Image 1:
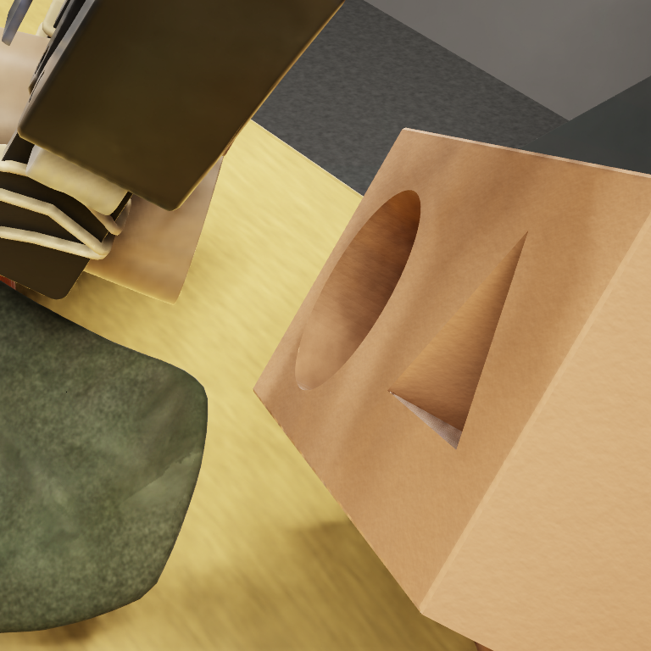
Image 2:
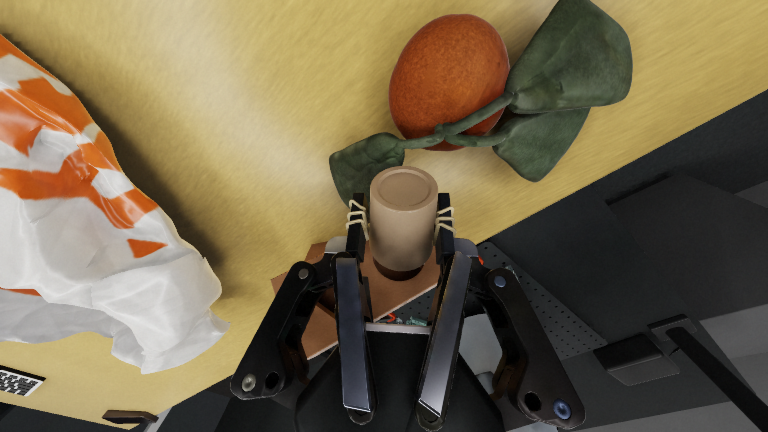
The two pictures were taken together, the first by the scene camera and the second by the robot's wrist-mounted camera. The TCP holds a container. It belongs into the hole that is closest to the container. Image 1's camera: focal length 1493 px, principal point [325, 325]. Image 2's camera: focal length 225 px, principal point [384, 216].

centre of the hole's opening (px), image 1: [355, 289]
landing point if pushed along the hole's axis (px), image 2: [399, 256]

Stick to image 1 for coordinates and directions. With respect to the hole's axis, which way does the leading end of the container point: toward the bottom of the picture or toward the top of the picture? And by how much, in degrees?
up, 13°

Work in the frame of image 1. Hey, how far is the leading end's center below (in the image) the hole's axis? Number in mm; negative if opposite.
-2

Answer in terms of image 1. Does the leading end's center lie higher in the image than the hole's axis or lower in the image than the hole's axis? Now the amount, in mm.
higher, 2 mm

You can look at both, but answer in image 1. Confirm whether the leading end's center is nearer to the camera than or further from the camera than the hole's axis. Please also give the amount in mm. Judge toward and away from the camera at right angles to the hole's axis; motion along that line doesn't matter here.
nearer, 1 mm
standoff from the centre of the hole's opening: 36 mm
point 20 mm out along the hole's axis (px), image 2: [399, 246]
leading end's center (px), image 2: [400, 242]
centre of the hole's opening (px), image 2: [398, 253]
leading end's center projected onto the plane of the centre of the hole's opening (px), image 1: [361, 282]
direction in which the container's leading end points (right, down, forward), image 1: [0.95, 0.28, 0.15]
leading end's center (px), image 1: [207, 194]
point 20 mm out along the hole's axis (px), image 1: [271, 241]
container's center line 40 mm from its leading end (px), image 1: [6, 132]

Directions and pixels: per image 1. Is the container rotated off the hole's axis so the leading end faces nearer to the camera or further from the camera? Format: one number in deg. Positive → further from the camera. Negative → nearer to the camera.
-7
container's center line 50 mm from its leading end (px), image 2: [403, 191]
